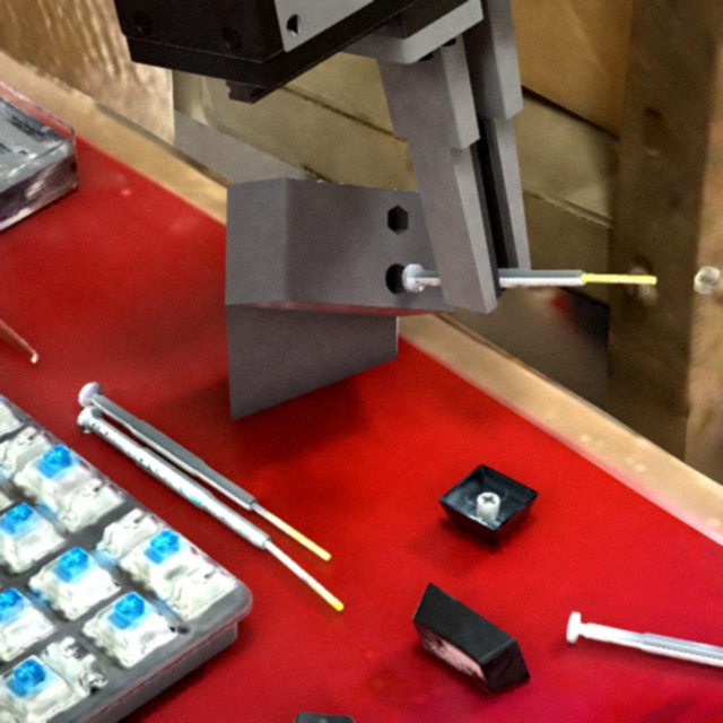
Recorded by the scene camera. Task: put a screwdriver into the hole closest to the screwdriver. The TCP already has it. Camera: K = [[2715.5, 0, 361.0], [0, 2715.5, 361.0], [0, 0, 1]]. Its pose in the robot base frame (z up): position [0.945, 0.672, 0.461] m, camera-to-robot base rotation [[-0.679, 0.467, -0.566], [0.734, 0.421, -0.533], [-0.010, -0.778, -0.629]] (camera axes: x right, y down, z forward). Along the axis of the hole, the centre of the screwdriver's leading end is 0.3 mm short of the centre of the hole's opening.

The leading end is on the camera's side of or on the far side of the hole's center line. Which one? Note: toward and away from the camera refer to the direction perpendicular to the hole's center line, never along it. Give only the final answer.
Far side
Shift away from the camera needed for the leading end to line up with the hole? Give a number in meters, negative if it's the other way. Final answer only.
-0.0043
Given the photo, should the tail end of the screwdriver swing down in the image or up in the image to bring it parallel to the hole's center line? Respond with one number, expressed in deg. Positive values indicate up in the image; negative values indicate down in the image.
3.5
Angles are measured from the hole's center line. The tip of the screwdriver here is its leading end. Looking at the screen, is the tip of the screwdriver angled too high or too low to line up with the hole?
Too high
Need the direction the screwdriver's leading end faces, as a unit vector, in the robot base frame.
[0.04, -0.90, -0.43]
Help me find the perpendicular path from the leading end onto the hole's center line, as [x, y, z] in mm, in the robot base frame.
[3.9, -0.9, 1.5]
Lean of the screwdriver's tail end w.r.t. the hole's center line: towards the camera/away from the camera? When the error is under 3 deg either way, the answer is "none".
Away
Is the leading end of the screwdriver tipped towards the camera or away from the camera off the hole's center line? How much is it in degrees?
Towards, 4.1 deg
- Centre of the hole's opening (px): [397, 279]
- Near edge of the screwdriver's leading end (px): [400, 279]
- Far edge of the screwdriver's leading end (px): [421, 277]
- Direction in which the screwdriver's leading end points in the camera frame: [-0.68, -0.02, 0.73]
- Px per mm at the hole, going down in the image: 4.0
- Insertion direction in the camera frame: [-0.63, 0.03, 0.78]
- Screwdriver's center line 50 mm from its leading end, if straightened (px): [546, 266]
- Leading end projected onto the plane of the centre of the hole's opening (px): [410, 278]
